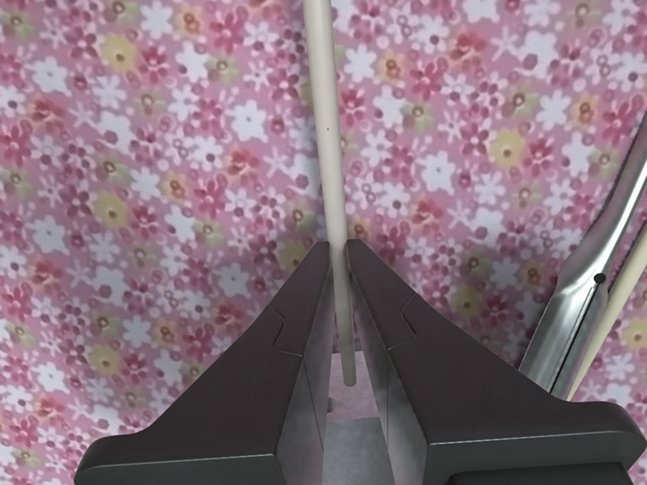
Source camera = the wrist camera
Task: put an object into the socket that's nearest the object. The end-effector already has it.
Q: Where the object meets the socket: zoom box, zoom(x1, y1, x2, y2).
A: zoom(300, 300, 440, 440)
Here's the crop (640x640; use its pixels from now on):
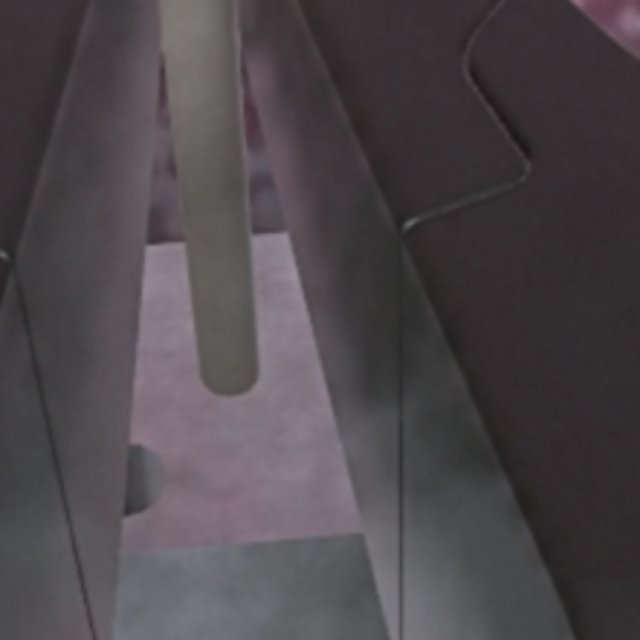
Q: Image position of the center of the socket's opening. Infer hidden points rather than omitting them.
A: (106, 481)
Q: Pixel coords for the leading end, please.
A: (230, 377)
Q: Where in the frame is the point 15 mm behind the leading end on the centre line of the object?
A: (216, 218)
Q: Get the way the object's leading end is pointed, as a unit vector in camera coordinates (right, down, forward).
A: [0.09, 0.88, 0.47]
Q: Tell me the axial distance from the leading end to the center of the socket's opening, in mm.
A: 9.5 mm
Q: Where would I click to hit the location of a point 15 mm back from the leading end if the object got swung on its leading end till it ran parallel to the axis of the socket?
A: (209, 193)
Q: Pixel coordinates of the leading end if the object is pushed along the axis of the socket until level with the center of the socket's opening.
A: (242, 489)
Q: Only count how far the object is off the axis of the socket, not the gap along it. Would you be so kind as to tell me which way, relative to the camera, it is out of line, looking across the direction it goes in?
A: Toward the camera
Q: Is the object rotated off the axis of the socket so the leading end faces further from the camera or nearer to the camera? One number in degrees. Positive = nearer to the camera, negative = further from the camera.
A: -12
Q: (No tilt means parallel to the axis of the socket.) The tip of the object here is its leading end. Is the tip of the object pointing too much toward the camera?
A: No
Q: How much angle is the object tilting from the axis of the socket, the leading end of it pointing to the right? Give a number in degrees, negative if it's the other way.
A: -1
